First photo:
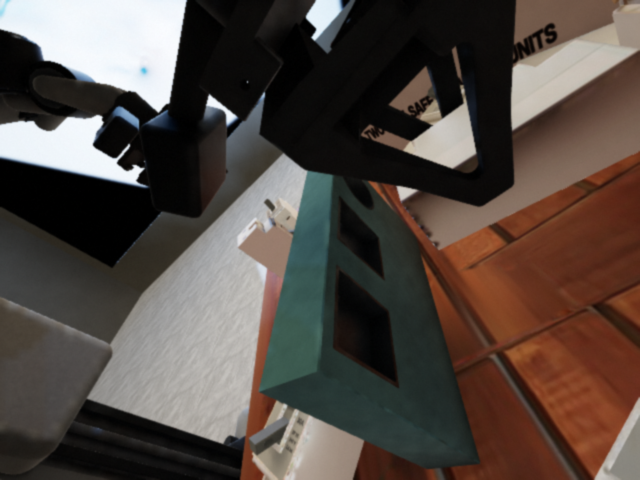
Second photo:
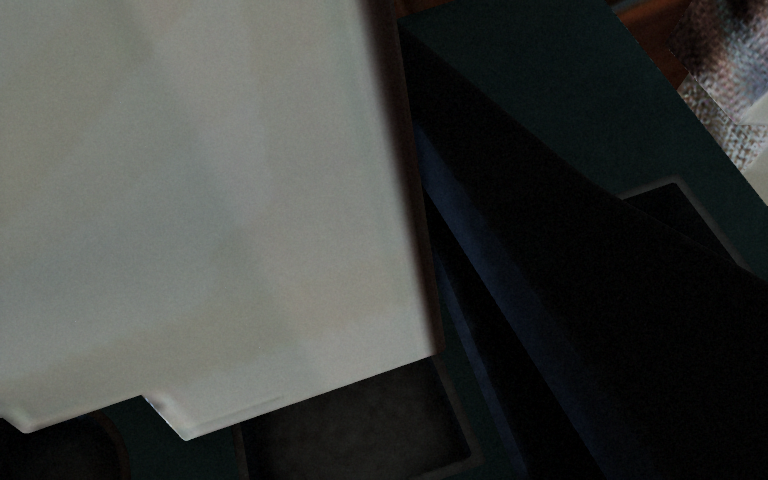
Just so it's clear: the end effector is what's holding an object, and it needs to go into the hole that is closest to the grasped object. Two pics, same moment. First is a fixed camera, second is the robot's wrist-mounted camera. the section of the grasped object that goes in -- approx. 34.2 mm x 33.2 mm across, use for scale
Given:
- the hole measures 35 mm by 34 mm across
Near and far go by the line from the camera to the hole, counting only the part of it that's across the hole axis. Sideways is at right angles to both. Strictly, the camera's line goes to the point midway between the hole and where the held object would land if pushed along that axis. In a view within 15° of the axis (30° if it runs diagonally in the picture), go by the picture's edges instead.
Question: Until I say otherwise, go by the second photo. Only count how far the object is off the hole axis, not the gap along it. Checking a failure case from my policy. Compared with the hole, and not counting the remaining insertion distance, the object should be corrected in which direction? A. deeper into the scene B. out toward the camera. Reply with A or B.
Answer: B
